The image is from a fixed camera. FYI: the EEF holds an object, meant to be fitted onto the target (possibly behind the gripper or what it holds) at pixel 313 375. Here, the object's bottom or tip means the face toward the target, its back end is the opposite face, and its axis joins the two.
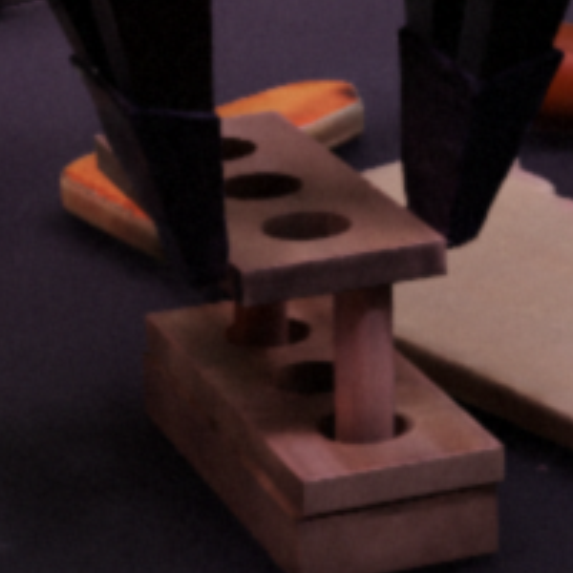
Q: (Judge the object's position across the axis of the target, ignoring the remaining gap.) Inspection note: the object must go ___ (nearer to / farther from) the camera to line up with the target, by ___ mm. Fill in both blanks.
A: Nearer to, 6 mm
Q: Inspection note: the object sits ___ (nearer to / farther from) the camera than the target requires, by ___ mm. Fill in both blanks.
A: Farther from, 6 mm
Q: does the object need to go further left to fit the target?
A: no
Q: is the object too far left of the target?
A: yes
